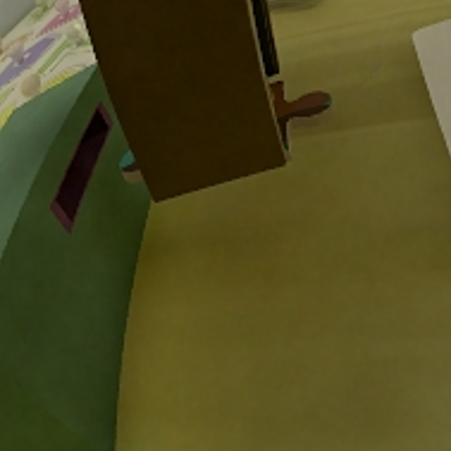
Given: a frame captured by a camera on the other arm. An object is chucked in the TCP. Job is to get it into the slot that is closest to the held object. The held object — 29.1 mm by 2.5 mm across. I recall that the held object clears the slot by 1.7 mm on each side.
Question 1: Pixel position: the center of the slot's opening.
(84, 160)

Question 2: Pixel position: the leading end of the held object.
(122, 168)

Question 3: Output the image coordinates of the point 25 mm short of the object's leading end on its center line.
(223, 135)

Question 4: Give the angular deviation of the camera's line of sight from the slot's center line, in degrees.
56.4

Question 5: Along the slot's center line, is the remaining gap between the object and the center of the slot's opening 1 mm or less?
no

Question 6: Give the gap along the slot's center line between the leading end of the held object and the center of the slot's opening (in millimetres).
8.3

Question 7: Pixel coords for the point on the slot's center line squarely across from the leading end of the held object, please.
(111, 146)

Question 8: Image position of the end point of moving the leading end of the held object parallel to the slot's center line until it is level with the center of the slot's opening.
(95, 181)

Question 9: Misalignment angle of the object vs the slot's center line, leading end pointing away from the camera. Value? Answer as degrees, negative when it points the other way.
-8.5

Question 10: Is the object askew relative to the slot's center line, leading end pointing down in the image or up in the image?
up

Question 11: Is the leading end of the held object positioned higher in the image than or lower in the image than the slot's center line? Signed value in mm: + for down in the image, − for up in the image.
5.0

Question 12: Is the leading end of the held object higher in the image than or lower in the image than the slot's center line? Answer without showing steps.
lower
